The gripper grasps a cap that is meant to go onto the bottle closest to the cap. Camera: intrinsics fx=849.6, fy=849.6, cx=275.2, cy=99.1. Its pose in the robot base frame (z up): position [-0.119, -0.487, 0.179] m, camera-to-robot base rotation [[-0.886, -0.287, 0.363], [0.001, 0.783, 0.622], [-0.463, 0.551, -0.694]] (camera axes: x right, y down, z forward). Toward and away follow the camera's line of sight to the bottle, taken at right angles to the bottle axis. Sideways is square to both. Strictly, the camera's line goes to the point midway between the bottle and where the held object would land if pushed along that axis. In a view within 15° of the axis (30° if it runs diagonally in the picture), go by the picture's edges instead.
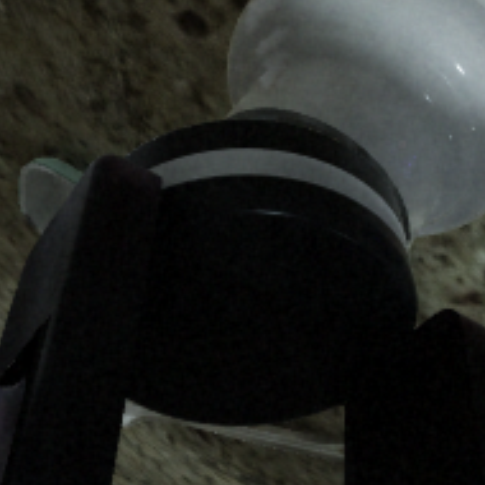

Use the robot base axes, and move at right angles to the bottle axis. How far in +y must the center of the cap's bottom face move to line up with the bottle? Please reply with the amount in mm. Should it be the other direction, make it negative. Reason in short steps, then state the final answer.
Move right ≈ 3.3 mm, along [-0.91, 0.40, 0.00]
Move away from the camera ≈ 2.2 mm, along [0.40, 0.91, 0.00]
y: 3.3 × 0.4 + 2.2 × 0.91 = 3.3 mm
Answer: 3.3

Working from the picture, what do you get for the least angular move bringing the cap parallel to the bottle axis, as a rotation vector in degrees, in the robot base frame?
[-2, 30, 0]

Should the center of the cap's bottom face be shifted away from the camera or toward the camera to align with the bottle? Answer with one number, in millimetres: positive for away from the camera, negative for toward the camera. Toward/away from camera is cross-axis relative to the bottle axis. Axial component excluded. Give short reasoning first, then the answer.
Leading end at [243, 241], bottle at [302, 202]
Gap along the axis ≈ 12.6 mm
Pushed straight on, it lands at [288, 179]
Its miss has a component of 10.3 px toward the camera
Scale that way ≈ 4.67 px/mm
Offset = 10.3 / 4.67 = 2.2 mm
Answer: 2.2

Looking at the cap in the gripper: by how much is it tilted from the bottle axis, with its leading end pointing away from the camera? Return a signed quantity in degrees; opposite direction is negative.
15

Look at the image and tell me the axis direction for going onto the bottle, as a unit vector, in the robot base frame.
[0.00, 0.00, -1.00]

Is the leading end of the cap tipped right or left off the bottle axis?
Left

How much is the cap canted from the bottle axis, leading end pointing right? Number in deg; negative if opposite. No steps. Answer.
-26
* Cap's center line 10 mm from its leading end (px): [243, 303]
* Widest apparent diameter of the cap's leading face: 319 px
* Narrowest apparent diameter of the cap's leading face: 225 px
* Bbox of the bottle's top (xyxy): [204, 107, 410, 287]
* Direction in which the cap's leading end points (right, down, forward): [-0.04, -0.60, 0.80]
